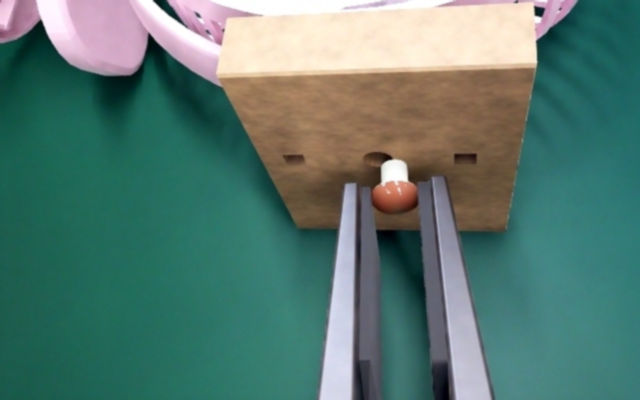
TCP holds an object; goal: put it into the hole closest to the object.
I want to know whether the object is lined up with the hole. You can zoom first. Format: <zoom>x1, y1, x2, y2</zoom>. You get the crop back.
<zoom>350, 140, 450, 240</zoom>
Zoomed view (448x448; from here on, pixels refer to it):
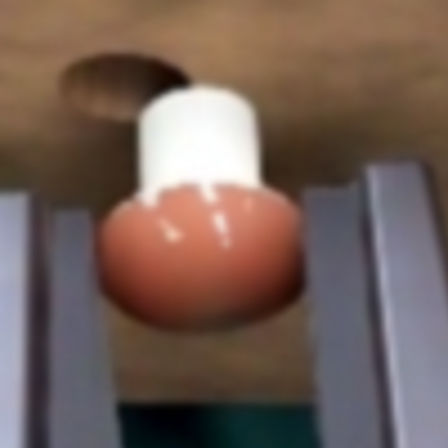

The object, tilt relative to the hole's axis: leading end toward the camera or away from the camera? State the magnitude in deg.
11° away

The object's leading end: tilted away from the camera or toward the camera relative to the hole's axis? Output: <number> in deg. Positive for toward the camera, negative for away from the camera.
-11

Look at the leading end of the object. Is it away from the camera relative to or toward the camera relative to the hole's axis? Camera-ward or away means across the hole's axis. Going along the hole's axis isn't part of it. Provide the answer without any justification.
away

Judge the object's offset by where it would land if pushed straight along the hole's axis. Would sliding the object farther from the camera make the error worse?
Yes
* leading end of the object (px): (197, 125)
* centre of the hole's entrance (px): (125, 87)
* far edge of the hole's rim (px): (123, 119)
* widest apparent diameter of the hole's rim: 135 px
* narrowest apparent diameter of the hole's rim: 65 px
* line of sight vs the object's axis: 51°
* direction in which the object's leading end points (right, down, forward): [0.03, -0.80, 0.59]

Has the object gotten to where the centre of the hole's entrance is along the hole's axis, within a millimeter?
yes
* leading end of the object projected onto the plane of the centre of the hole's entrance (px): (198, 112)
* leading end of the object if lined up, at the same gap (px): (124, 101)
